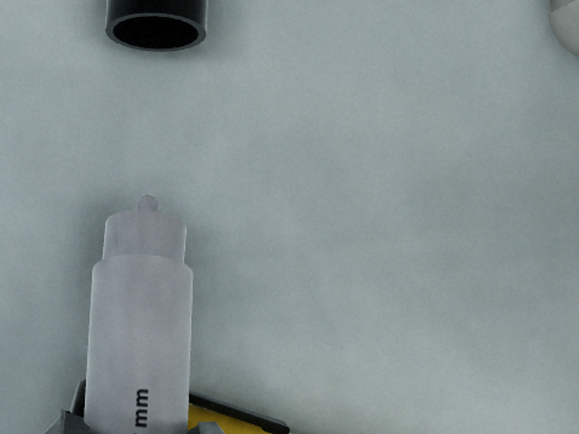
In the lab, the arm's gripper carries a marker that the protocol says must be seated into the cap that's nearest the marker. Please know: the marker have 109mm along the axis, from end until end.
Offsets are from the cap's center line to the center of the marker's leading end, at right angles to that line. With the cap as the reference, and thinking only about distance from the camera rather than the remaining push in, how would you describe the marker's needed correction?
Further from the camera

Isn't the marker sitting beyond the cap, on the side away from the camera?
No

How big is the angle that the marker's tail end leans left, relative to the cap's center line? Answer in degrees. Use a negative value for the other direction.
-0.2

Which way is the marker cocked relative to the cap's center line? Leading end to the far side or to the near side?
far side

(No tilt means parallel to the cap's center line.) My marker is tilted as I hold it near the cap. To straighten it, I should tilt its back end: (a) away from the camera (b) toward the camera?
a
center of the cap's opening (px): [155, 33]
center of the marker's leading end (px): [148, 195]
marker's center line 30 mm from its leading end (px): [140, 378]
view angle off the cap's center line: 68.8°
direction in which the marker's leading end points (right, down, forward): [0.05, -0.96, 0.26]
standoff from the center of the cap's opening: 27.5 mm
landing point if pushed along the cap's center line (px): [157, 25]
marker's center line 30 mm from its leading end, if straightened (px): [138, 383]
